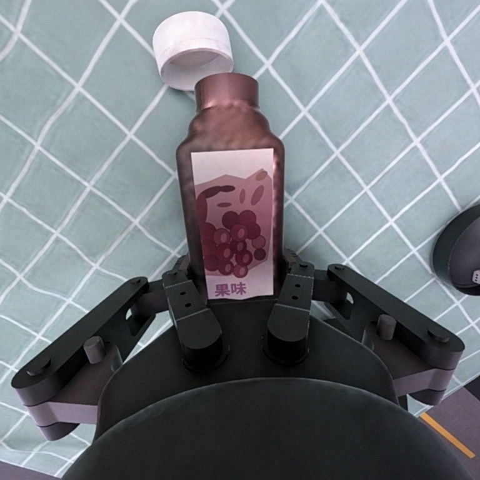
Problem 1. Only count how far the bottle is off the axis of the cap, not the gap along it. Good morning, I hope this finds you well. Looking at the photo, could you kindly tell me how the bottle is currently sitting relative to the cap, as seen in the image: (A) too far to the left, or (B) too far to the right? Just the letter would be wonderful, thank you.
B

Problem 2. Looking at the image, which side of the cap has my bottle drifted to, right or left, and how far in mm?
Right, 14.2 mm

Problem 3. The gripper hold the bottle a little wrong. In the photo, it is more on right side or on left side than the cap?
Right side

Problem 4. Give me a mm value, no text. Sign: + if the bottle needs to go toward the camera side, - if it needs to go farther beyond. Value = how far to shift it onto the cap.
-2.3

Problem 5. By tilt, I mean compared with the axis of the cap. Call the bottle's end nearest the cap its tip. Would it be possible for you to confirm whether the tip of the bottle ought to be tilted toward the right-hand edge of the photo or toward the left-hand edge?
It ought to be tilted toward the left-hand edge.

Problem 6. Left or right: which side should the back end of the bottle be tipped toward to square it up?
Right

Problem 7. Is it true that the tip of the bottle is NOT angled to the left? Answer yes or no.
yes
